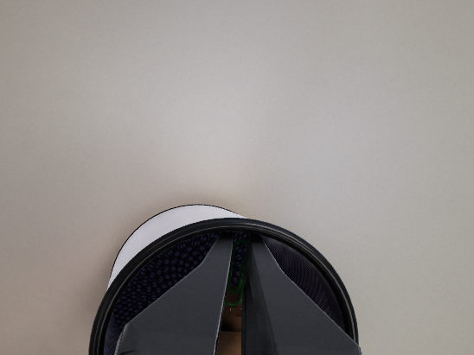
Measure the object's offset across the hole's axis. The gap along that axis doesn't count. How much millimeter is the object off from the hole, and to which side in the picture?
5.4 mm to the left
